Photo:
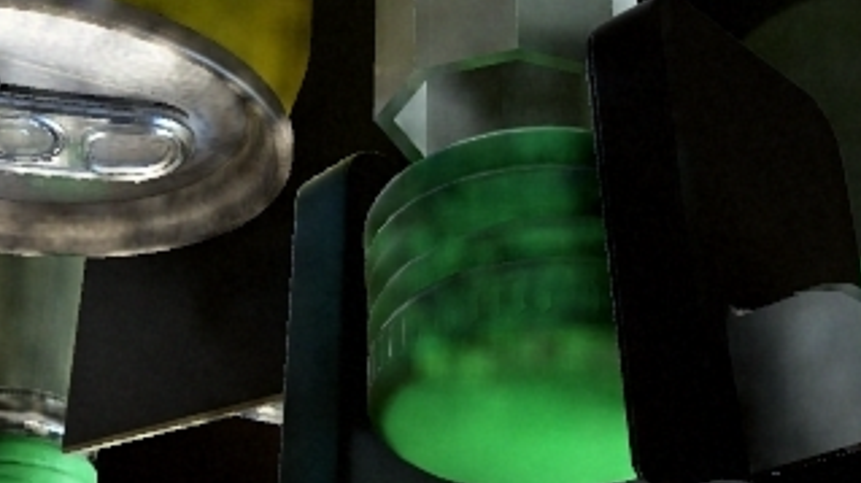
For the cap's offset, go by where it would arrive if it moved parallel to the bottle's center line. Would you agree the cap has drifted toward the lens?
No

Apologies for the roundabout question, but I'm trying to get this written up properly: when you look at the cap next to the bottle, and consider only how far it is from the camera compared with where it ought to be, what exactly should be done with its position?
Move it closer to the camera

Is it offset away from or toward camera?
Away

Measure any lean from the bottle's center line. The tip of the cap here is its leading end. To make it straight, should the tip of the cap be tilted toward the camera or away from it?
The tip should be tilted 6° toward the camera.

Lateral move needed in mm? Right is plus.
-1.7 mm

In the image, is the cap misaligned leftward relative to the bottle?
No

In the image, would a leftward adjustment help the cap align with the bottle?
Yes
